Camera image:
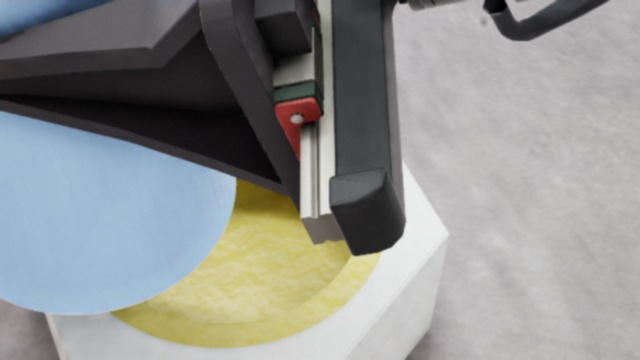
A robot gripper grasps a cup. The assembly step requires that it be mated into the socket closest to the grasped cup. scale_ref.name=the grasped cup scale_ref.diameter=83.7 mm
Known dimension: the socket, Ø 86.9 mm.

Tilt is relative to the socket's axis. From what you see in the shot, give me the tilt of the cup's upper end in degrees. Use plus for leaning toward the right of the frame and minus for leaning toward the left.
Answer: -2.2°

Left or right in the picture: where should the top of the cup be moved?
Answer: Right

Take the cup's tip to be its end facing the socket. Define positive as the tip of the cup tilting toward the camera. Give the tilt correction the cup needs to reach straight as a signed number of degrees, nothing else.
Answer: 2.5

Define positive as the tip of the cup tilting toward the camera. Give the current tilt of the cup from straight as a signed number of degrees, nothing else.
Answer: -2.5

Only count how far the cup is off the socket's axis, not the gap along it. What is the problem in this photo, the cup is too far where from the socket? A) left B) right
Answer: A

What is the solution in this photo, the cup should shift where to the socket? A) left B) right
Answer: B

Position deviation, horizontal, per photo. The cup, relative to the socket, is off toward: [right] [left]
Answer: Left

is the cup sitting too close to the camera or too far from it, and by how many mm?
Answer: too close to the camera, 11.0 mm
